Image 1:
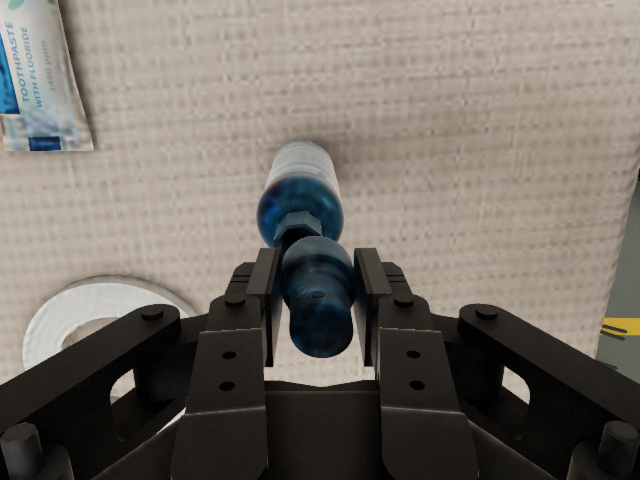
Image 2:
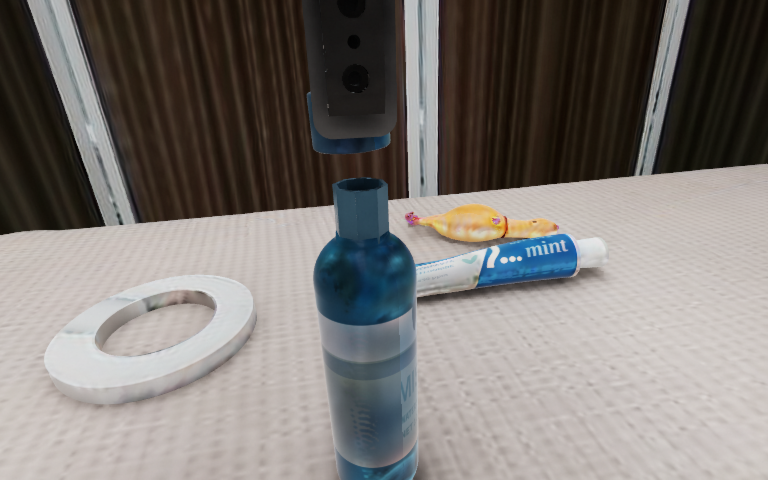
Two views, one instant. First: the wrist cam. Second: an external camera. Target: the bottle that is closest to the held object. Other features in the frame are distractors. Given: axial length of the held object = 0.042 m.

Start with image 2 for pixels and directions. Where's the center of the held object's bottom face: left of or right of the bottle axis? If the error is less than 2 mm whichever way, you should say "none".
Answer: none

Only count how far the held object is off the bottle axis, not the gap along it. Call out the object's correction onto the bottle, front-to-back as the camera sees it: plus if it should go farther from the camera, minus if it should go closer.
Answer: +7.1 mm

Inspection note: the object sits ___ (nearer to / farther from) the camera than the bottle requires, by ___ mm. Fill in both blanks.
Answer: Nearer to, 7.1 mm

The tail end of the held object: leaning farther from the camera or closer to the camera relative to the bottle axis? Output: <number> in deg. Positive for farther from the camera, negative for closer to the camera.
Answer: 0
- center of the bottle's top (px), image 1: (298, 247)
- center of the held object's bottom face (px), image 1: (317, 267)
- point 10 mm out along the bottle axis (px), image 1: (297, 257)
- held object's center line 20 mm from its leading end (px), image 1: (317, 293)
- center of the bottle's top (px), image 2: (359, 183)
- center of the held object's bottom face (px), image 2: (352, 146)
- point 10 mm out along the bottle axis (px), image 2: (357, 154)
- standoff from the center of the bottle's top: 14.1 mm
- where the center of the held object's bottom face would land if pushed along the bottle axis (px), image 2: (355, 190)
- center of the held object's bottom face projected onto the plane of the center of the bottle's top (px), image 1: (317, 252)
